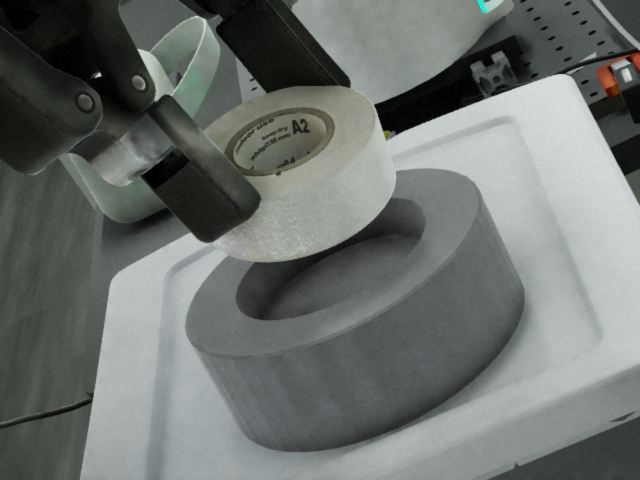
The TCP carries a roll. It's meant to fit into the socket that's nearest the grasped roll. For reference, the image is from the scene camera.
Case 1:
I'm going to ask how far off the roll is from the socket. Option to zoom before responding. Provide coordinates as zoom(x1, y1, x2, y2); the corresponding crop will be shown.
zoom(160, 50, 540, 430)
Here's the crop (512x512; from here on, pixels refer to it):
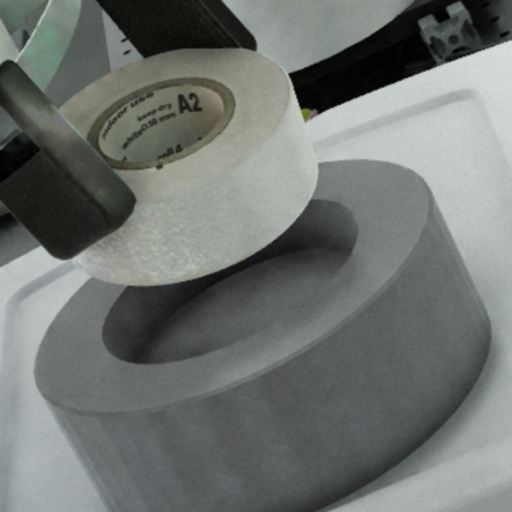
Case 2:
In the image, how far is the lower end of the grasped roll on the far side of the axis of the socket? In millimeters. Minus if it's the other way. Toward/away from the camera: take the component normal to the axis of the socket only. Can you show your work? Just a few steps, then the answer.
Bottom at (189, 201), socket at (228, 278)
Gap along the axis ≈ 18.9 mm
Pushed straight in, it lands at (228, 276)
Its miss has a component of 1.8 px farther from the camera
Scale that way ≈ 1.96 px/mm
Offset = 1.8 / 1.96 = 0.9 mm
Answer: 0.9
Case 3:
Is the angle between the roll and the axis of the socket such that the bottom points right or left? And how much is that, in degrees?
left, 6°
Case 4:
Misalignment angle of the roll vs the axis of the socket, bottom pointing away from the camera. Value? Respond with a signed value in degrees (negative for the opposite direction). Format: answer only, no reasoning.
11
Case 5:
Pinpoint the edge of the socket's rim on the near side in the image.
(256, 332)
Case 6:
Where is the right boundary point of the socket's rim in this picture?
(354, 214)
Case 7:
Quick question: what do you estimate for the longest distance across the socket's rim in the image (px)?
282 px
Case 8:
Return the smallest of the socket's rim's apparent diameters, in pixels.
114 px
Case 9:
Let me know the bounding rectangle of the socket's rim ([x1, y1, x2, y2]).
[102, 199, 357, 364]
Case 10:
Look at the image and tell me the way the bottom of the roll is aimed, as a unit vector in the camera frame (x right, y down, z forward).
[0.29, 0.77, 0.57]
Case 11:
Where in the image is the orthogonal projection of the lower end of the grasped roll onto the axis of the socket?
(189, 203)
